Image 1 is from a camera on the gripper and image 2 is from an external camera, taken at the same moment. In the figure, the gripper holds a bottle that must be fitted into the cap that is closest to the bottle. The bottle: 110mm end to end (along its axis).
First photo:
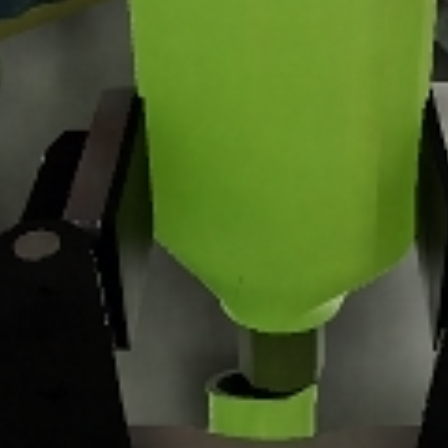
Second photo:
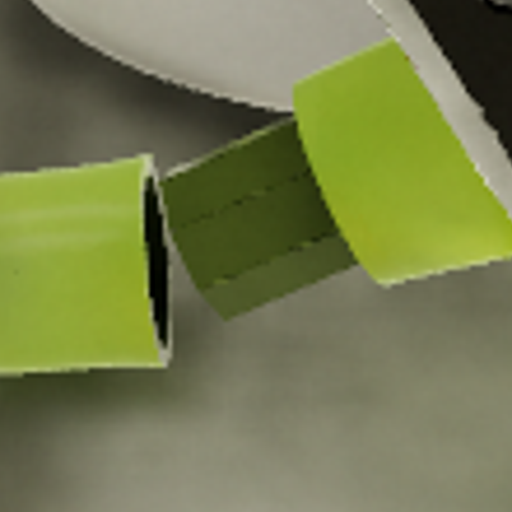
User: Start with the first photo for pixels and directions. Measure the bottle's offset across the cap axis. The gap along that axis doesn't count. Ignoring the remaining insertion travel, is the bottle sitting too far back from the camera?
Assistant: No.
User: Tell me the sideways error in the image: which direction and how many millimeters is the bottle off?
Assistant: Right, 4 mm
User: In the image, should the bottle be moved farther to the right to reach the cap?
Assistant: No
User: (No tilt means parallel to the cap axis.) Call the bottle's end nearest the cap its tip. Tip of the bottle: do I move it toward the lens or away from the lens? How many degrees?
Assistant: Toward the lens, 21°
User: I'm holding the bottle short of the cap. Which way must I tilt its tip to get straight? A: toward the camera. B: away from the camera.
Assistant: A
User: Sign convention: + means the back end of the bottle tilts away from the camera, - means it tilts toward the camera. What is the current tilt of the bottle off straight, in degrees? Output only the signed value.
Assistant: -21
